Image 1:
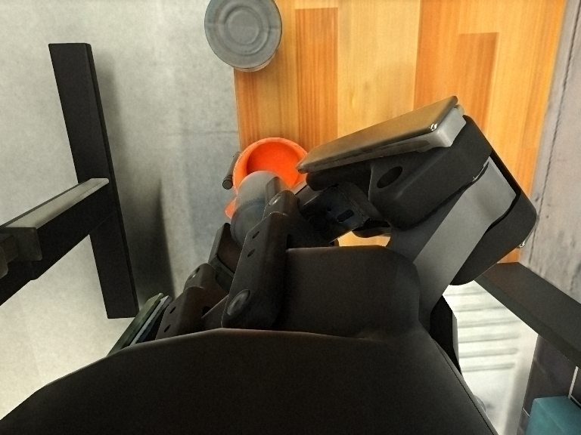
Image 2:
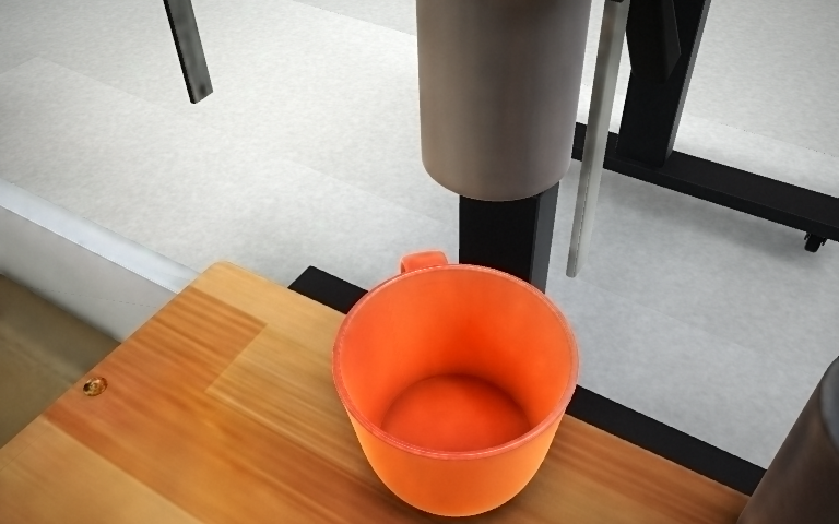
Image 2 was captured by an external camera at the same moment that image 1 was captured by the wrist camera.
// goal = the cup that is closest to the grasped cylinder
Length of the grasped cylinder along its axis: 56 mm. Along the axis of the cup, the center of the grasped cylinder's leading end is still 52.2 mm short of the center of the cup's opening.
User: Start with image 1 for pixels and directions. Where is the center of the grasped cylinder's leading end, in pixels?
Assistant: (263, 194)
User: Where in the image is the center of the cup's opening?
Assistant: (274, 179)
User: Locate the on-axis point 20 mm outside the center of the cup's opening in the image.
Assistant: (275, 187)
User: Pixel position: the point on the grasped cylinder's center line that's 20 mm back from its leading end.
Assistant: (262, 205)
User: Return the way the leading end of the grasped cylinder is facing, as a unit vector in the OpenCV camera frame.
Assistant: [-0.06, -0.34, 0.94]
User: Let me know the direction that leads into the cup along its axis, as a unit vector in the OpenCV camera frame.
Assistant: [-0.07, -0.33, 0.94]
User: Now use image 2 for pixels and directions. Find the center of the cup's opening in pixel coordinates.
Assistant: (454, 348)
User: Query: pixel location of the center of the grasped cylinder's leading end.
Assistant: (495, 156)
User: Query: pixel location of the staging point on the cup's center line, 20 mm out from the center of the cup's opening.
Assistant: (454, 291)
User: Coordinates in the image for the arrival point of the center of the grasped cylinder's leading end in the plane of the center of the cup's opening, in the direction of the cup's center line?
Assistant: (486, 332)
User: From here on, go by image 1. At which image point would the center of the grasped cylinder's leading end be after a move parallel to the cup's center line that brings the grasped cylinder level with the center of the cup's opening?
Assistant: (262, 174)
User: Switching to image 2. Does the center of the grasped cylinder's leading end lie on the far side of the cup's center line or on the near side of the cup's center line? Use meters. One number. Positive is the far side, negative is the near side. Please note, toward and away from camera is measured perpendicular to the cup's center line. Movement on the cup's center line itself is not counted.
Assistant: 0.0053
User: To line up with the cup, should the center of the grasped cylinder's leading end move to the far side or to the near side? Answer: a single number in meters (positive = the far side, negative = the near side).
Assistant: -0.0053
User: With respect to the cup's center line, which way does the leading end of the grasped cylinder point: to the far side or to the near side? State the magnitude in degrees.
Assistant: 0.7° to the near side
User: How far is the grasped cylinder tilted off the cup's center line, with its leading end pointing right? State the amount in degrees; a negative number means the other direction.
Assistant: 0.1
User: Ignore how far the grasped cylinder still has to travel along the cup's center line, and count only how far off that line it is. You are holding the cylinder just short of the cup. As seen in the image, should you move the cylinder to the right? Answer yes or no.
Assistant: No
